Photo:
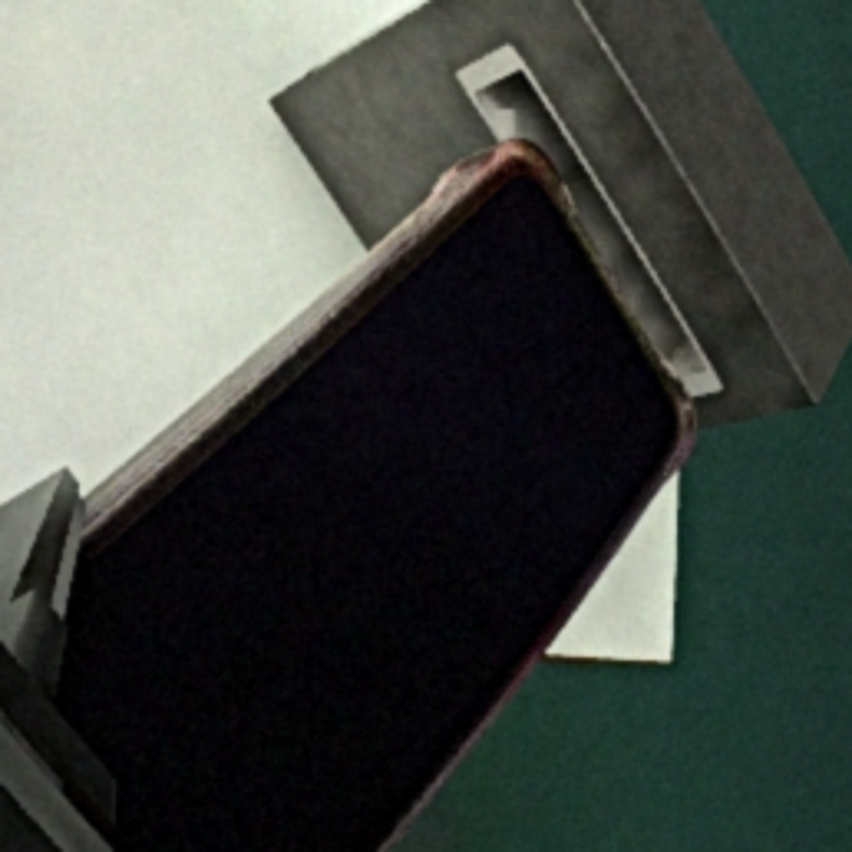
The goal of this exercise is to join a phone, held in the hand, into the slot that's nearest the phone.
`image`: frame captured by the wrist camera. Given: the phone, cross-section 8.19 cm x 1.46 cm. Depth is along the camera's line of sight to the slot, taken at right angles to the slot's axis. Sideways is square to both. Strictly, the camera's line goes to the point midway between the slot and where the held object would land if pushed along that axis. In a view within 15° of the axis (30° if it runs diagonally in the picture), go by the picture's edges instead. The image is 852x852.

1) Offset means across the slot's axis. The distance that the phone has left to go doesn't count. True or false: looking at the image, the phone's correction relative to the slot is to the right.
False
